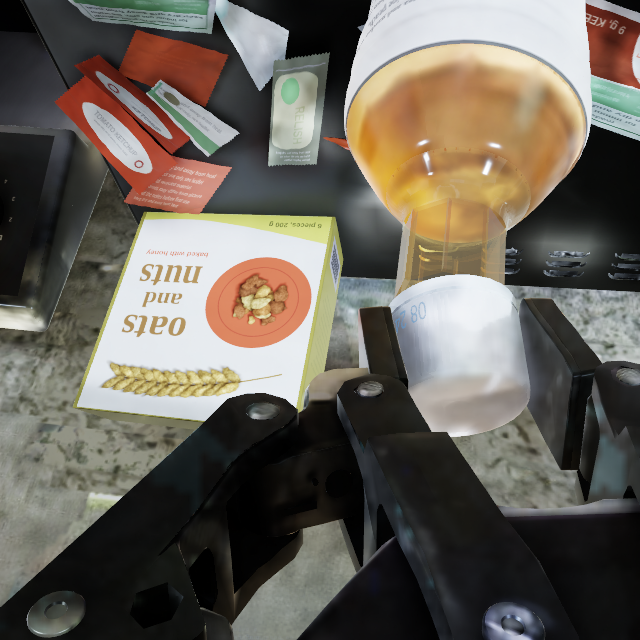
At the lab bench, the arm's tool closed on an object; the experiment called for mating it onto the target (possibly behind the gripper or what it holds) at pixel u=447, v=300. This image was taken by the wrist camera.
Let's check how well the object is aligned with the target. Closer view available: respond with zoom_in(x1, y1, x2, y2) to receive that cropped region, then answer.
zoom_in(340, 190, 590, 440)
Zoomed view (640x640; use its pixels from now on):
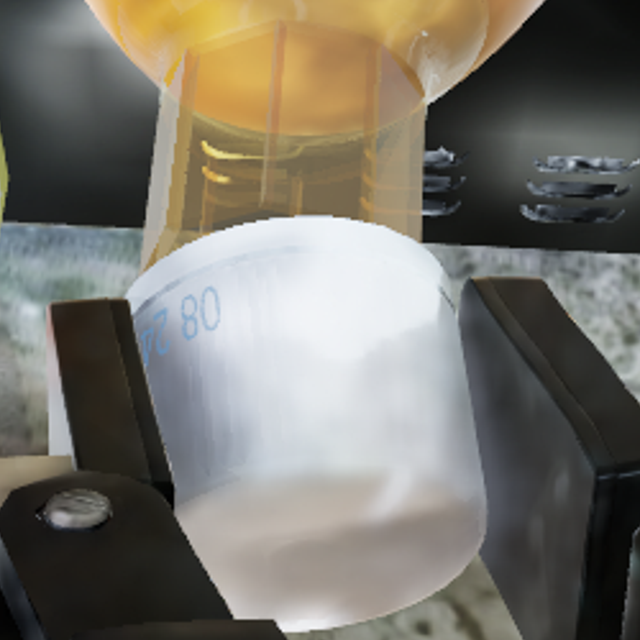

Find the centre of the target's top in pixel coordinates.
(275, 283)

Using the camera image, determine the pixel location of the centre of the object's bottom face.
(280, 322)

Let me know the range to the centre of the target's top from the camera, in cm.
17.8 cm

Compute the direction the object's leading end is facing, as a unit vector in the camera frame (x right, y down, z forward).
[-0.01, -0.81, 0.59]

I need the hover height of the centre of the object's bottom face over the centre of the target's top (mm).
4.3 mm

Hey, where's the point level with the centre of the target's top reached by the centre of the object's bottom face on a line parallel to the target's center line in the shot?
(283, 283)

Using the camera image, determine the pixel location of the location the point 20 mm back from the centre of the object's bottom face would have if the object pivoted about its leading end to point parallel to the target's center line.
(269, 519)

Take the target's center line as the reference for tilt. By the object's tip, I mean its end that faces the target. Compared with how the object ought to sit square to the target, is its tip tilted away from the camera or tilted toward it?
Away from the camera

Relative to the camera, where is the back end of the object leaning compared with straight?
Toward the camera

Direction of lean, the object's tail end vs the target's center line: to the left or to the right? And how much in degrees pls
Right, 9°

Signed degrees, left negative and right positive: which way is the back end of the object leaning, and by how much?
+9°
